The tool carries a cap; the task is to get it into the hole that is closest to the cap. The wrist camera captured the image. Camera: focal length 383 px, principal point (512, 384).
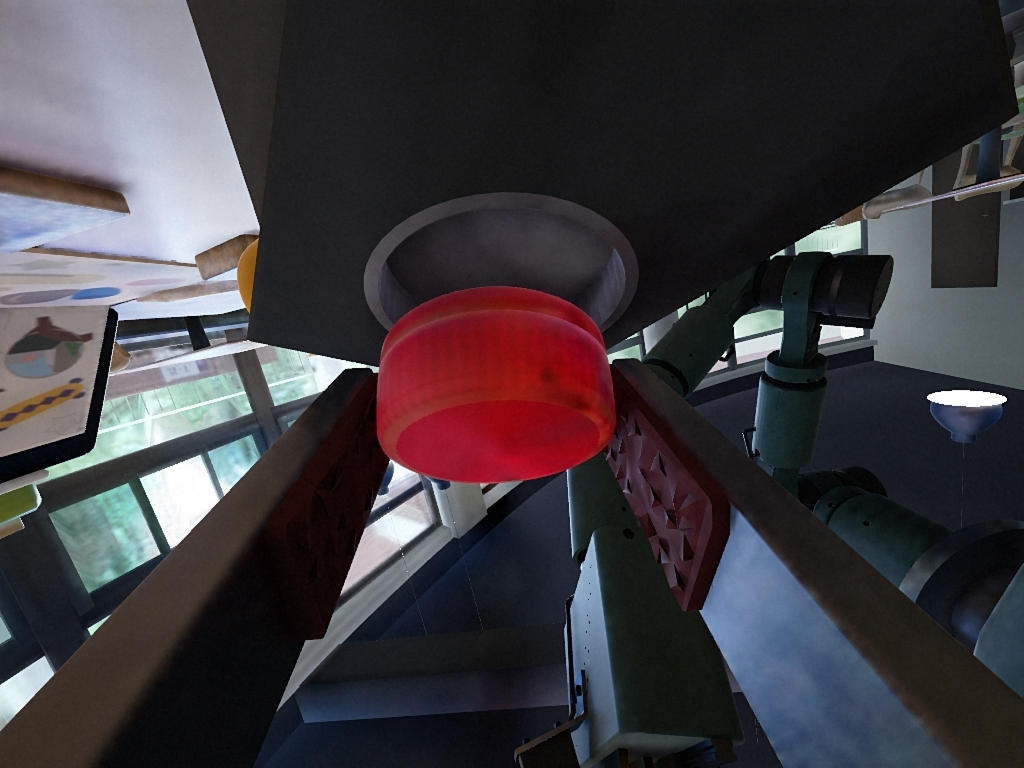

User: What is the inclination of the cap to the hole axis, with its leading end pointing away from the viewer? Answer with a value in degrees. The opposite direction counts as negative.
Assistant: 8
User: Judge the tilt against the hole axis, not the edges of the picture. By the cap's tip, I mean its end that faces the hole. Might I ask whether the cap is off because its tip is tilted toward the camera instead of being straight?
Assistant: No
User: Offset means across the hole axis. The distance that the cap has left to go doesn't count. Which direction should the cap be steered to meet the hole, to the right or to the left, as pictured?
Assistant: It should be steered to the right.
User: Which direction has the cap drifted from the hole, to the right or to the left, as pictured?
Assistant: It has drifted to the left.
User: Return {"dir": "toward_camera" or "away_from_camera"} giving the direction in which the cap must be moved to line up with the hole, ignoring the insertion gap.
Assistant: {"dir": "toward_camera"}
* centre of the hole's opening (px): (503, 304)
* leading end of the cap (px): (494, 365)
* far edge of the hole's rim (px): (504, 359)
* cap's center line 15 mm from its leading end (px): (498, 437)
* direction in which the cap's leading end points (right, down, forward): [-0.07, -0.84, 0.53]
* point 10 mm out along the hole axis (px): (506, 353)
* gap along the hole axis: 0.79 cm
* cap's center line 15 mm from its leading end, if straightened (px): (498, 442)
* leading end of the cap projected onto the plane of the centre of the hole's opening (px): (493, 329)
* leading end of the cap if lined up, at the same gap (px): (505, 343)
